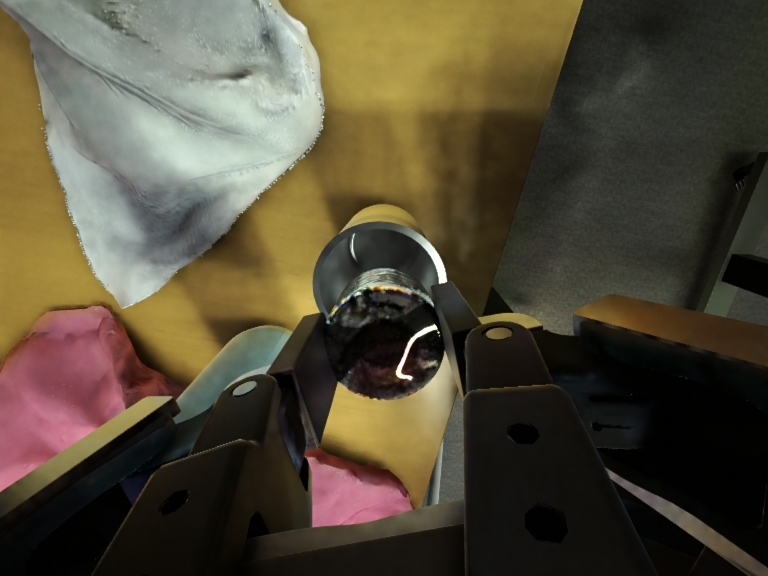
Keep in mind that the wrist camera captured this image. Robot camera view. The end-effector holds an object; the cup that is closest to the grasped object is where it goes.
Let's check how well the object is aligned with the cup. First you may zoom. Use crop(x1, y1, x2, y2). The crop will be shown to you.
crop(250, 180, 480, 410)
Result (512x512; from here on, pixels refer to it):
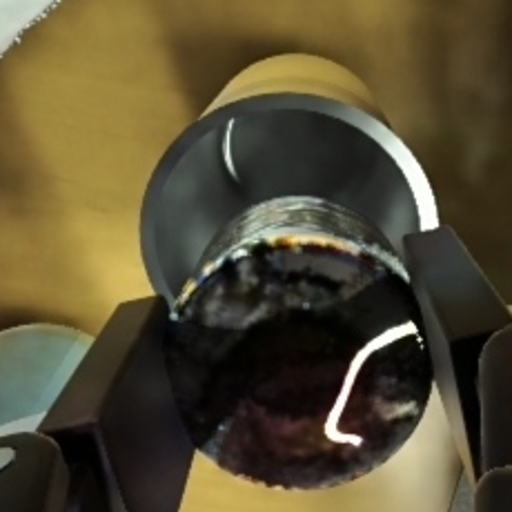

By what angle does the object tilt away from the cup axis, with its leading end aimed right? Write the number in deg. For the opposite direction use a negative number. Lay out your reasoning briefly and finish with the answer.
Leading end at [299, 301]
30 mm back along its center line: [299, 375]
If it were straight, that would be at [296, 397]
The difference has a component of 1.6 px right
At about 7.41 px/mm, that's 1.6 / 7.41 = 0.2 mm
Its back end leans asin(0.2 / 30) = 0° that way
Answer: 0

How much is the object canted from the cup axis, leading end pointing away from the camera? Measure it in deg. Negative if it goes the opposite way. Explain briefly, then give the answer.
If it were straight, the object would be seen about 26° from end-on
It's seen about 19° from end-on
Its back end leans 26 - 19 = 7° towards the camera, so its leading end points away from the camera
Answer: 7

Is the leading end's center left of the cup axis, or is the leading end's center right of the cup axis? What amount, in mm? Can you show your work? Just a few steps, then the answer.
Leading end at [299, 301], cup at [288, 241]
Gap along the axis ≈ 16.9 mm
Pushed straight in, it lands at [301, 264]
Its miss has a component of 14.2 px right
Scale that way ≈ 5.12 px/mm
Offset = 14.2 / 5.12 = 2.8 mm
Answer: right, 2.8 mm

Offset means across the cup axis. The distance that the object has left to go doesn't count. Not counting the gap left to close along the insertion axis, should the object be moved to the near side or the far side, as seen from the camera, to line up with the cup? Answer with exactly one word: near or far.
near

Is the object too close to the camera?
No.

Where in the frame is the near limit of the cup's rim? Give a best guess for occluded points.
[294, 107]

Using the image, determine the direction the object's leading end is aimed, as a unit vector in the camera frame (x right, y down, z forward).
[0.00, -0.25, 0.97]

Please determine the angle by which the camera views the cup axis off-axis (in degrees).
21°
